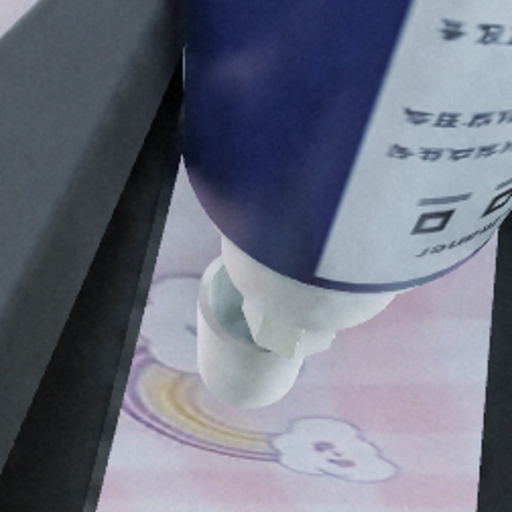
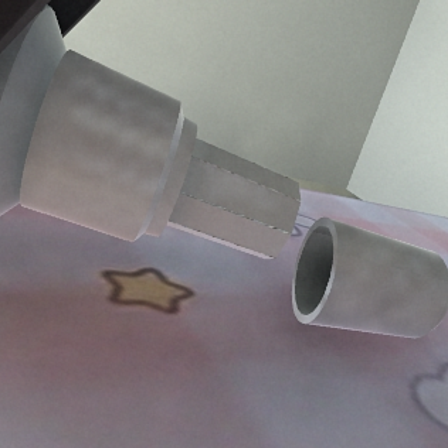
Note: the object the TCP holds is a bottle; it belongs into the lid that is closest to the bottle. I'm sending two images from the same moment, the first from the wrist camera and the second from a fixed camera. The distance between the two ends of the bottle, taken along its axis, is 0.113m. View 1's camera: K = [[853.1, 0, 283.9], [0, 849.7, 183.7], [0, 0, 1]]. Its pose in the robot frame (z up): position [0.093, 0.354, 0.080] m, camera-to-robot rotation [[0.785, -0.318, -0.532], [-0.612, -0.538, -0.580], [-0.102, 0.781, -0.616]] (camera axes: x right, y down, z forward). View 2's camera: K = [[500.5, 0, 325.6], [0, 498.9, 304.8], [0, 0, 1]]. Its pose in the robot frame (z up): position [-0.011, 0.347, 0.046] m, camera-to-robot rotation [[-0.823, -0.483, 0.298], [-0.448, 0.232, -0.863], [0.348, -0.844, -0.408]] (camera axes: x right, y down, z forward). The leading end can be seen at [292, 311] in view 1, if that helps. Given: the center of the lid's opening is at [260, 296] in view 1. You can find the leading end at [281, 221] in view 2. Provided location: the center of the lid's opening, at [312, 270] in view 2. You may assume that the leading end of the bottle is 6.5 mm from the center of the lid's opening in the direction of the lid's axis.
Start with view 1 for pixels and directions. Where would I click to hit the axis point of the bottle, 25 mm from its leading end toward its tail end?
[321, 227]

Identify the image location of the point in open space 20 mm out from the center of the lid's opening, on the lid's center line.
[275, 218]

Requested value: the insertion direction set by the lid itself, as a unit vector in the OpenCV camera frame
[-0.12, 0.60, 0.79]

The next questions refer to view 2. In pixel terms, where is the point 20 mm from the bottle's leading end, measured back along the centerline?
[161, 174]

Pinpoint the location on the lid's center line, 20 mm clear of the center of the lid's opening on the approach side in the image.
[193, 243]

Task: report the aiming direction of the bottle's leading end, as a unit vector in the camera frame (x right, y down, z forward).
[0.85, 0.28, 0.44]

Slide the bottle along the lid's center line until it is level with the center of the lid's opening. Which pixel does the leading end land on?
[317, 230]

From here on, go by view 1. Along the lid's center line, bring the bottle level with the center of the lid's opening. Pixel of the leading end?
[287, 333]

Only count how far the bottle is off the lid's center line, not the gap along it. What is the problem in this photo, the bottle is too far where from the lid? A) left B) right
B

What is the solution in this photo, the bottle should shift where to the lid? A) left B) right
A

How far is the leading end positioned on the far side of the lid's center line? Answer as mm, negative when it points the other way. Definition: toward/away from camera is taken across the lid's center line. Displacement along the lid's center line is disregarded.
-5.1

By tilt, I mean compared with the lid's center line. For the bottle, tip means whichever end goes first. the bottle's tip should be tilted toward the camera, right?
yes

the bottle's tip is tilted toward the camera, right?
no

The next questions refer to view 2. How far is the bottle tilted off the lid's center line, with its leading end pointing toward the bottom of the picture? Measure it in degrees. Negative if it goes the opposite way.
7

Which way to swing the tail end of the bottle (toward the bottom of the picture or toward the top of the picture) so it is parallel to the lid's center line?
Down

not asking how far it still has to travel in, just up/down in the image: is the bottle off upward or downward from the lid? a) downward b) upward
b
